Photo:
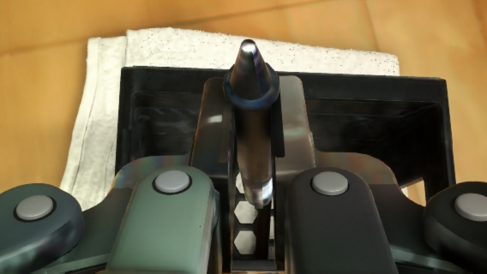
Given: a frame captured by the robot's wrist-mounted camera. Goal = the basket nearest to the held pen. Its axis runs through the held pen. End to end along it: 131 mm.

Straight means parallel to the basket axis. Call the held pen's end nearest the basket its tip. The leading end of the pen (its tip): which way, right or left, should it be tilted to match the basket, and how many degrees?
Left, 9°
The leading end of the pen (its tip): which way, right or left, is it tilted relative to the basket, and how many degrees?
Right, 9°
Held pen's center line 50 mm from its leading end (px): (256, 162)
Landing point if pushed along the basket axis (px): (257, 194)
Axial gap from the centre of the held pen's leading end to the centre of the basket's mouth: 2.8 mm
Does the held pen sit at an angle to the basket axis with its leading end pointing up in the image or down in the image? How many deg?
Down, 2°
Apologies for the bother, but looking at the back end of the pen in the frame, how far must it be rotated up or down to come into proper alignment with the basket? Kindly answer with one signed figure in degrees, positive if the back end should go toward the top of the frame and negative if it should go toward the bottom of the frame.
-2°
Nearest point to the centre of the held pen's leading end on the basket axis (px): (293, 174)
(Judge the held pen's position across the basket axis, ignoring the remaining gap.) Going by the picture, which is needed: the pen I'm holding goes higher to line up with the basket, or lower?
higher
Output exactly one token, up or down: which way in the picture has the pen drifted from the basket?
down
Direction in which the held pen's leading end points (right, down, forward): [0.09, 0.30, 0.95]
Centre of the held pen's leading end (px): (258, 193)
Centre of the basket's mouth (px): (291, 175)
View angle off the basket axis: 16°
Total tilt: 10°
